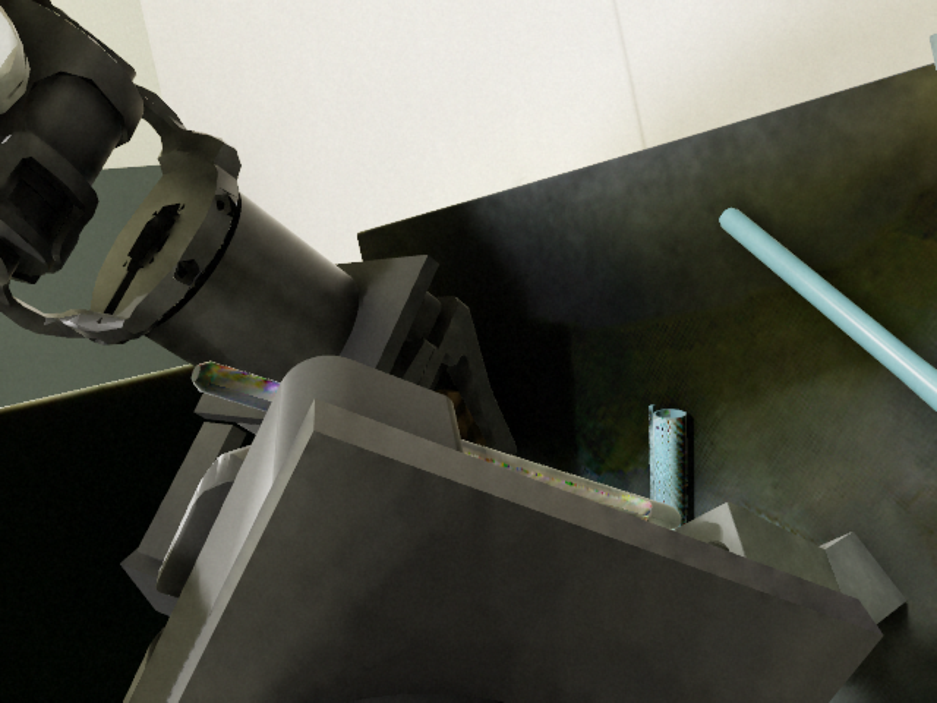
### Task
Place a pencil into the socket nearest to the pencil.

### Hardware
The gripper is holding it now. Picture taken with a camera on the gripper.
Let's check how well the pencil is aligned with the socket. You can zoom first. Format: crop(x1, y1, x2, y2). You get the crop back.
crop(570, 470, 750, 650)
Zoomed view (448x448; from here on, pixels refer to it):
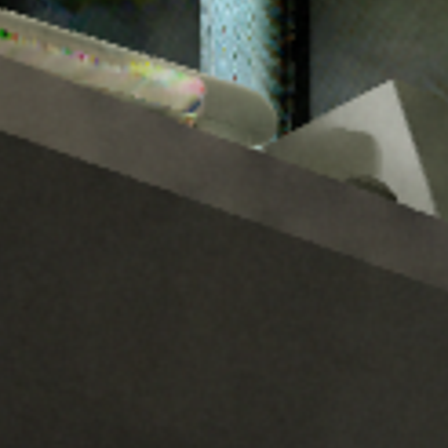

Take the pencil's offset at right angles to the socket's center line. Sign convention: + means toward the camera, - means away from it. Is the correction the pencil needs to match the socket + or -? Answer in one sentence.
The correction is +.

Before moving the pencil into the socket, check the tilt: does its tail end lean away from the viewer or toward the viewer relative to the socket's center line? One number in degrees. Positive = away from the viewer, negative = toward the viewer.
4

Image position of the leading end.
[260, 124]

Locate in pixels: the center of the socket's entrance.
[358, 223]

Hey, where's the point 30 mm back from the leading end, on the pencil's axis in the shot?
[59, 62]

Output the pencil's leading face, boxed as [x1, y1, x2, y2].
[239, 98, 282, 151]

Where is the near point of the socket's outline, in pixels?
[397, 240]

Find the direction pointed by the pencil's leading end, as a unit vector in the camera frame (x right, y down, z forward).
[0.77, 0.29, 0.57]

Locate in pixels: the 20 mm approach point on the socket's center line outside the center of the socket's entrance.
[251, 177]

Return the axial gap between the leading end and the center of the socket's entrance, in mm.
18.9 mm

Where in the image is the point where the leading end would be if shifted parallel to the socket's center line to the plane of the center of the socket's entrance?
[360, 169]

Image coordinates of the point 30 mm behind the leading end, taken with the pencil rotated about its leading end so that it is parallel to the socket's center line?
[82, 44]
